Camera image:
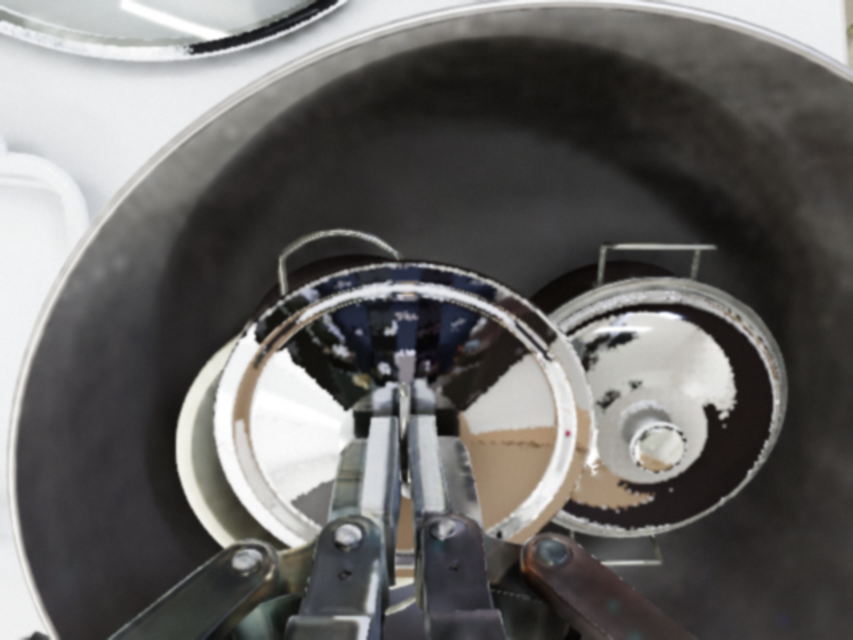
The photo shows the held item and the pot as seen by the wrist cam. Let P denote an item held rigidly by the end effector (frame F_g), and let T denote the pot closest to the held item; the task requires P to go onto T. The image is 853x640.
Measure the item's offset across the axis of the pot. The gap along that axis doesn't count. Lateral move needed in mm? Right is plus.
-15.8 mm
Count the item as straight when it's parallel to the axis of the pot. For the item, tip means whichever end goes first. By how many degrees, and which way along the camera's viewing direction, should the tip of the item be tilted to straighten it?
4.4° away from the camera
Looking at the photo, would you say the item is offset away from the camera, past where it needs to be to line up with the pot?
No
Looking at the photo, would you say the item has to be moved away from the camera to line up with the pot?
Yes
